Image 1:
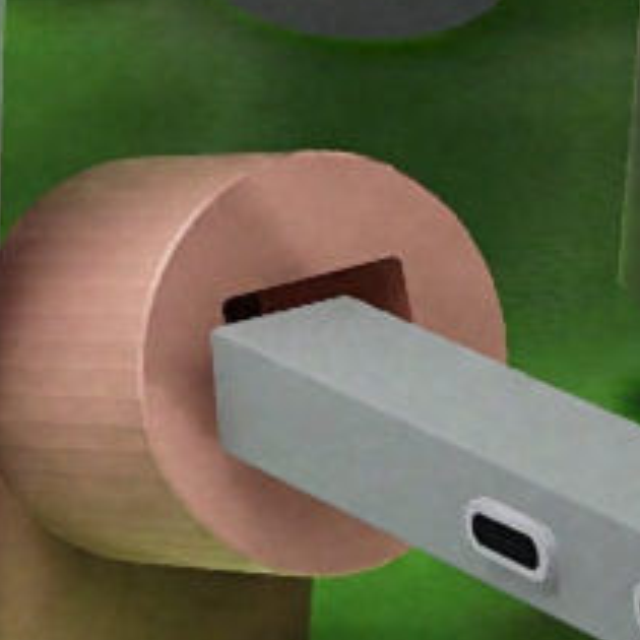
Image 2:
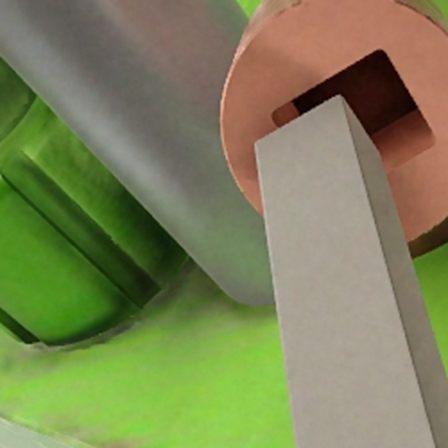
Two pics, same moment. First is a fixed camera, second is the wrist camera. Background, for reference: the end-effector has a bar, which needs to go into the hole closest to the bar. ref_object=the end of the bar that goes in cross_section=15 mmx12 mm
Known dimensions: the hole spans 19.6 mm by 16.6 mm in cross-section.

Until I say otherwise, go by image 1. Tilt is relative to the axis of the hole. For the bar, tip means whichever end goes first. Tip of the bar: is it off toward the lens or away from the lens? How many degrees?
Toward the lens, 2.1°
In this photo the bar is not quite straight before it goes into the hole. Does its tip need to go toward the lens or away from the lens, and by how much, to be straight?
Away from the lens, 2.1°
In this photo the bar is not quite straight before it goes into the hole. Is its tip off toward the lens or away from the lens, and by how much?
Toward the lens, 2.1°
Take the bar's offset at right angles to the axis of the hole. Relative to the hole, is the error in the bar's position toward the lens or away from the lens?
Toward the lens
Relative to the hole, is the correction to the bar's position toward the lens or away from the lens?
Away from the lens
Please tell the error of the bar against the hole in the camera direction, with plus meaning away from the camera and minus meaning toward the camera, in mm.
-6.0 mm
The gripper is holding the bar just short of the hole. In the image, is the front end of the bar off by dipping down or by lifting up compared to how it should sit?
up
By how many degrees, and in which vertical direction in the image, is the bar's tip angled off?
12.9° up
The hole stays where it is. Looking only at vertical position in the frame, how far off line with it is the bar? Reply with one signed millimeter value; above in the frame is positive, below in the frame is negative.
-0.8 mm
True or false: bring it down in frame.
False
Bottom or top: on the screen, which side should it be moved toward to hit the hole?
top
